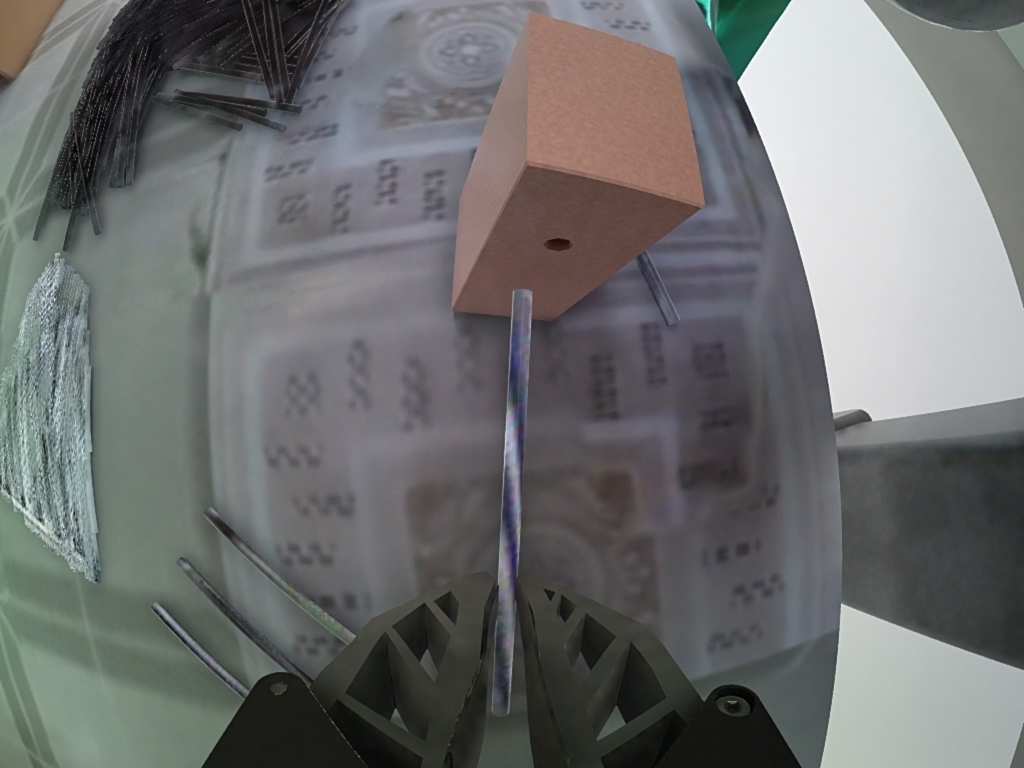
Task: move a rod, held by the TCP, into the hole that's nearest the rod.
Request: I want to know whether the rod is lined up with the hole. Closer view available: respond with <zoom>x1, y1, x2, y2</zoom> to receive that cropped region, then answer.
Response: <zoom>430, 210, 670, 450</zoom>
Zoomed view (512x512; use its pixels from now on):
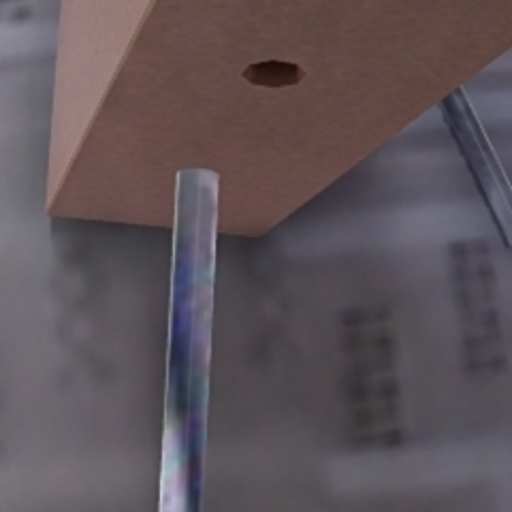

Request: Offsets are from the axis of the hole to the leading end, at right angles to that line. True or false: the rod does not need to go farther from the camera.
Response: True

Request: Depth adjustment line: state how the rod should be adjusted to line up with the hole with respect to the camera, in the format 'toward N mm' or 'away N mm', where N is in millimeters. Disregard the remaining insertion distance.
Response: toward 5.6 mm

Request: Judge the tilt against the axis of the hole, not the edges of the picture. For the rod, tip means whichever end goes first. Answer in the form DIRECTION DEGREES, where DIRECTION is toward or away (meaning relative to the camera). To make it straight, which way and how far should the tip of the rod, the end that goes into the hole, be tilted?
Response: away 5
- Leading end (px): (197, 173)
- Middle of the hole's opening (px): (274, 74)
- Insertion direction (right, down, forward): [0.03, -0.99, 0.15]
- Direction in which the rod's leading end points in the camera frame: [0.05, -1.00, 0.06]
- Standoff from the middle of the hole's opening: 10.1 mm
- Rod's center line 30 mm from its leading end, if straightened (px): (190, 437)
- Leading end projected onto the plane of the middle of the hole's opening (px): (199, 93)
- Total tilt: 5 deg
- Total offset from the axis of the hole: 10.2 mm
